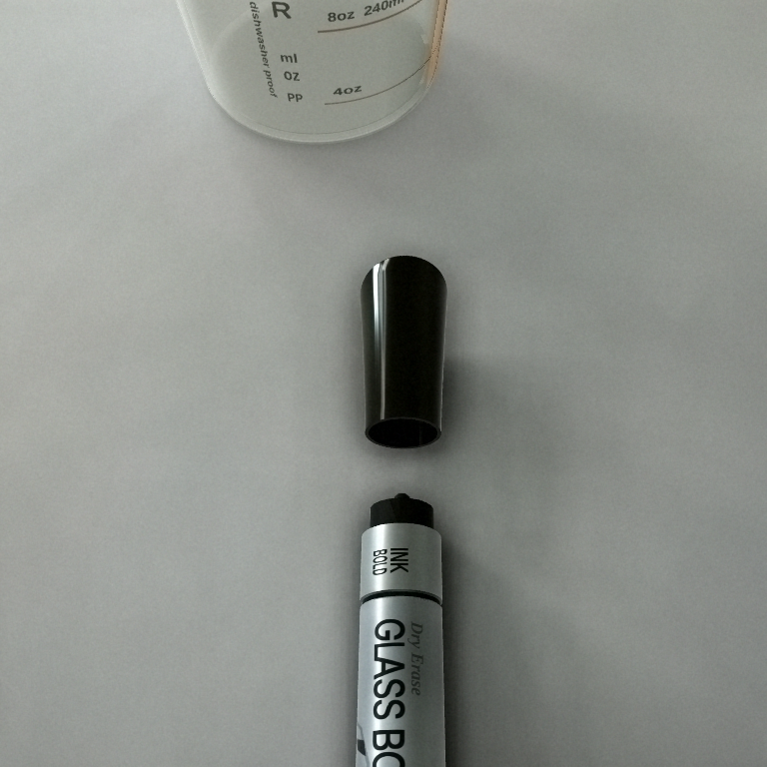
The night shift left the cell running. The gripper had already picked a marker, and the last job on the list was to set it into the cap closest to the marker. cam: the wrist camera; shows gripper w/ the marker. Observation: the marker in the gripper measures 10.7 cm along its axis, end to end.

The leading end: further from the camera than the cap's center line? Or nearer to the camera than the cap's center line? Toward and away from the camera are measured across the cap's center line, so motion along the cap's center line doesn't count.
Further
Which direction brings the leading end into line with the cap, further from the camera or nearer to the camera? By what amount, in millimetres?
4.8 mm nearer
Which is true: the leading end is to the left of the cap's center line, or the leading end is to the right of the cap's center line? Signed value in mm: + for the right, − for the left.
-0.2
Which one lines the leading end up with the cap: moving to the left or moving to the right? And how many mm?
0.2 mm right
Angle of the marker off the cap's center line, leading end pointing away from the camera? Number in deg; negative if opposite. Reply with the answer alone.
3
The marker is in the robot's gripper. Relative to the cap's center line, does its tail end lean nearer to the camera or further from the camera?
Nearer
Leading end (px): (401,493)
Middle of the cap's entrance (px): (403,433)
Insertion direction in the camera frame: [0.01, -0.89, 0.46]
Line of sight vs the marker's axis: 66 degrees
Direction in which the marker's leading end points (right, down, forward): [0.01, -0.86, 0.52]
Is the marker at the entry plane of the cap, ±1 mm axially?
No
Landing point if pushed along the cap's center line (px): (402,442)
